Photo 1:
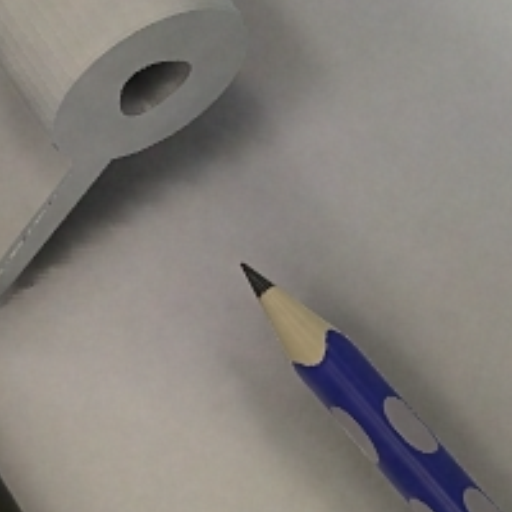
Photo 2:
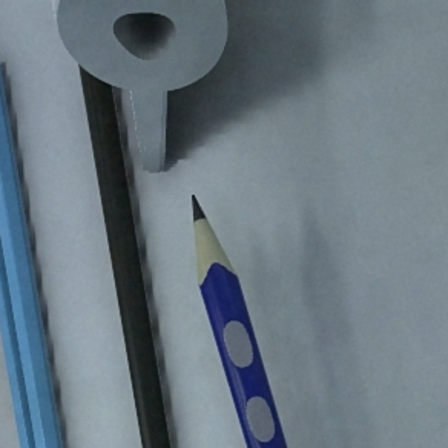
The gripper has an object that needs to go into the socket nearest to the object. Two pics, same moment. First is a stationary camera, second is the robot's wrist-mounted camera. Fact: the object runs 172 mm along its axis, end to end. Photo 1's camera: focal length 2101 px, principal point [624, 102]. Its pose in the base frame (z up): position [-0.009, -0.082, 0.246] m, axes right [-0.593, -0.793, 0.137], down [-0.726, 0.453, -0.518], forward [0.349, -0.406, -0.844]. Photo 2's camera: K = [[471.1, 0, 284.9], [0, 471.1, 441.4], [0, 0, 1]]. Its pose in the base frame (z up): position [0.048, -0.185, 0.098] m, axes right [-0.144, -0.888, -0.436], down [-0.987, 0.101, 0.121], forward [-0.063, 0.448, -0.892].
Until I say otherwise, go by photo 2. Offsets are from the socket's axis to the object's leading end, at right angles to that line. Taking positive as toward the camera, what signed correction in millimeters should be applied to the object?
+7.7 mm

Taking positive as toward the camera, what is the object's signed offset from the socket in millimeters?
-7.7 mm

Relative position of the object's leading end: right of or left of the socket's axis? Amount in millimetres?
3.7 mm right

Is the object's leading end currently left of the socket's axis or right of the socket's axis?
Right

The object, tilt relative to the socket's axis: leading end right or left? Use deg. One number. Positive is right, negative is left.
-8

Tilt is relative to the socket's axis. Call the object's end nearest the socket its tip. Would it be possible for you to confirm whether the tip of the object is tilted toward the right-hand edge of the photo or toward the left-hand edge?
It is tilted toward the left-hand edge.

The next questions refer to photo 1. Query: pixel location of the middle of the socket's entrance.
[152, 86]

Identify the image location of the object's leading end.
[241, 263]

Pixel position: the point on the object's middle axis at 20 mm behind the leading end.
[351, 390]

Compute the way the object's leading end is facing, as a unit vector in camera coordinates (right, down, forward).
[-0.67, -0.71, 0.24]

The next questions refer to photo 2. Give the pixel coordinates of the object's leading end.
[193, 195]

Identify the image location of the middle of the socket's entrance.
[145, 36]

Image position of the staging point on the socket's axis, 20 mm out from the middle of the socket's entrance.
[166, 165]

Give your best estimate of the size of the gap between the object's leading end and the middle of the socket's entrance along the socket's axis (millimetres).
21.4

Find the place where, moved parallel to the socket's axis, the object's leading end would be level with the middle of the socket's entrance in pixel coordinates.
[173, 70]

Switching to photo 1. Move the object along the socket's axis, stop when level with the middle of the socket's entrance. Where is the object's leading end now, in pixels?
[146, 128]

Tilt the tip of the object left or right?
Right

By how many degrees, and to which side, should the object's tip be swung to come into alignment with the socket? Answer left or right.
5 degrees, right
